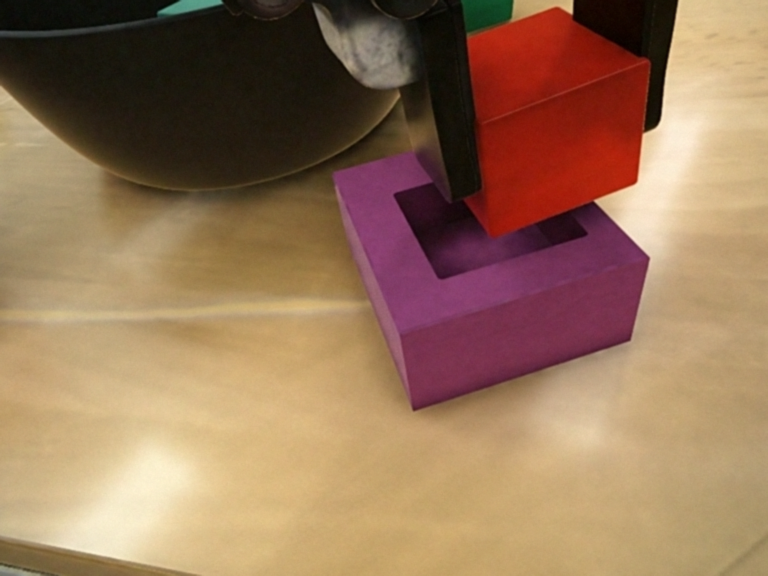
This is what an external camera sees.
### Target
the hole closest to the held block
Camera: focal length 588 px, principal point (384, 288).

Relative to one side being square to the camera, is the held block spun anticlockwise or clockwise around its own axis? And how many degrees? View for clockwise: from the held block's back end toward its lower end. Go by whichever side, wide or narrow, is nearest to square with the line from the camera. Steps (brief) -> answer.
Across its lower end, its midline runs from (460, 197) to (595, 147)
Square to the camera, that would run from (455, 179) to (607, 164)
So it's rolled about 25° anticlockwise
Answer: anticlockwise, 25 degrees
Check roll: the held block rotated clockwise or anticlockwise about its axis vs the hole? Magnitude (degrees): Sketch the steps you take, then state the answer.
Across its lower end, its midline runs from (460, 197) to (595, 147)
Matched to the hole, that would run from (459, 197) to (596, 147)
So it's rolled about 1° anticlockwise
Answer: anticlockwise, 1 degree
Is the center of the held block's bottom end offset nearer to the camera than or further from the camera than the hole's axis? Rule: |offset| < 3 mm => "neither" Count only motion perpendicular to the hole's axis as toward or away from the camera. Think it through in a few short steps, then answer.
Lower end at (528, 172), hole at (483, 212)
Gap along the axis ≈ 6.9 mm
Pushed straight in, it lands at (527, 197)
Its miss has a component of 13.9 px further from the camera
Scale that way ≈ 2.64 px/mm
Offset = 13.9 / 2.64 = 5.3 mm
Answer: further
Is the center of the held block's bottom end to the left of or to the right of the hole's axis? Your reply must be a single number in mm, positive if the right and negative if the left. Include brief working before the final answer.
Lower end at (528, 172), hole at (483, 212)
Gap along the axis ≈ 6.9 mm
Pushed straight in, it lands at (527, 197)
Its miss has a component of 44.1 px to the right
Scale that way ≈ 4.46 px/mm
Offset = 44.1 / 4.46 = 9.9 mm
Answer: 9.9
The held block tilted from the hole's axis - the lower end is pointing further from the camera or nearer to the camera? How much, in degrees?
further, 2 degrees
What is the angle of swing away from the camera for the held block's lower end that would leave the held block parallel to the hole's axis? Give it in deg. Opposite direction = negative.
-2
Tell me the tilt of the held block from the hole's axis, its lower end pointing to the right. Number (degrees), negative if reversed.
4
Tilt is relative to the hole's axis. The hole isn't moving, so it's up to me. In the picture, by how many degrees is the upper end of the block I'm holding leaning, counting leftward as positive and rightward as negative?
4°
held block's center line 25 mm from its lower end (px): (523, 65)
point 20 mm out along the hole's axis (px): (481, 134)
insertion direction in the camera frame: [0.14, 0.71, 0.69]
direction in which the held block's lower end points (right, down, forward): [0.21, 0.68, 0.70]
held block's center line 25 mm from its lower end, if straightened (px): (533, 62)
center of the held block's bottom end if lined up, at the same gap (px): (482, 187)
